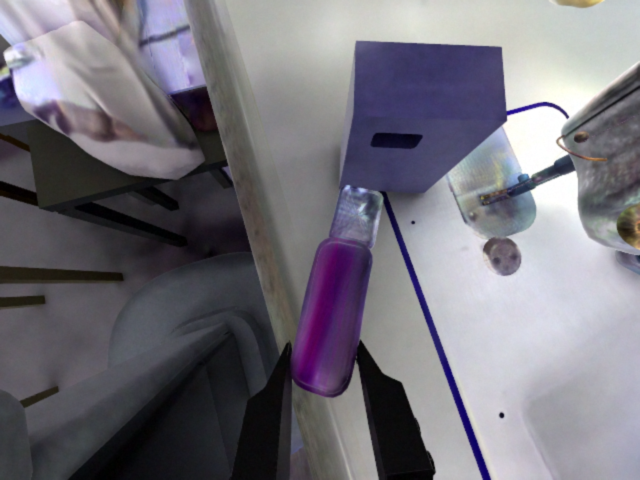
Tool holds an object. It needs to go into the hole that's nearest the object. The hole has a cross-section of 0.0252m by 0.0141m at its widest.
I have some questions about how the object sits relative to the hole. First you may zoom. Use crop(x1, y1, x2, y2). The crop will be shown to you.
crop(210, 60, 500, 350)
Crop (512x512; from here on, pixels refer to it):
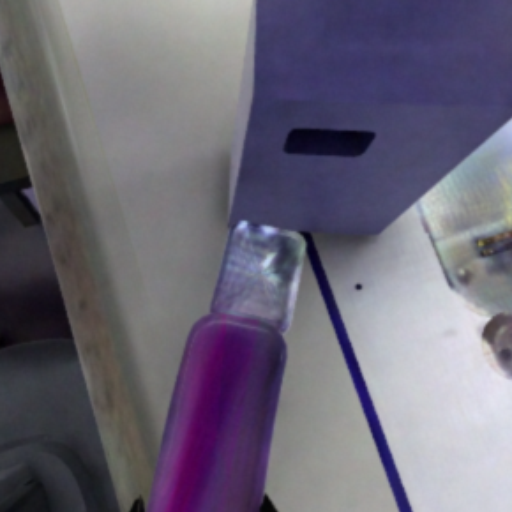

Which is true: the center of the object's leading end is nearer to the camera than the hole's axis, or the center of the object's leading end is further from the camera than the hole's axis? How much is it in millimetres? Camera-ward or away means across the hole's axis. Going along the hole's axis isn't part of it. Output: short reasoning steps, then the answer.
Leading end at [268, 232], hole at [327, 143]
Gap along the axis ≈ 26.0 mm
Pushed straight in, it lands at [270, 154]
Its miss has a component of 7.6 px further from the camera
Scale that way ≈ 1.71 px/mm
Offset = 7.6 / 1.71 = 4.4 mm
Answer: 4.4 mm further

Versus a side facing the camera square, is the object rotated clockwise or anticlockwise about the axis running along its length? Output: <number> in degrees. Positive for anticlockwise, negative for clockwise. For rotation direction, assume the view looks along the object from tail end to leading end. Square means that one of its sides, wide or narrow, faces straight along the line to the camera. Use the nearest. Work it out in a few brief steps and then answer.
Across its leading end, its midline runs from [233, 225] to [302, 239]
Square to the camera, that would run from [233, 225] to [302, 238]
So it's rolled about 2° clockwise
Answer: -2

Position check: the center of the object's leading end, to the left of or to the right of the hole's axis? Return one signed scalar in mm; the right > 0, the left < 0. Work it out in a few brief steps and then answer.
Leading end at [268, 232], hole at [327, 143]
Gap along the axis ≈ 26.0 mm
Pushed straight in, it lands at [270, 154]
Its miss has a component of 57.4 px to the left
Scale that way ≈ 3.32 px/mm
Offset = 57.4 / 3.32 = 17.3 mm
Answer: -17.3

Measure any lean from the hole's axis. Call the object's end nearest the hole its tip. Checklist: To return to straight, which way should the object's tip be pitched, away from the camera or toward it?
The tip should be pitched 8° toward the camera.

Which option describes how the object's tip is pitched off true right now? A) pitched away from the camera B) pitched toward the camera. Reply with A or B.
A

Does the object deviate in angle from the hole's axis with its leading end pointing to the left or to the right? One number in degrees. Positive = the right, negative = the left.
9

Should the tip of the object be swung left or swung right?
It should be swung left.
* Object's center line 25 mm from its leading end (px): [251, 307]
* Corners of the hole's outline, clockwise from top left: [290, 127], [378, 131], [361, 157], [281, 153]
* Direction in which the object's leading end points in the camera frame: [0.23, -0.94, 0.26]
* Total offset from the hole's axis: 17.8 mm
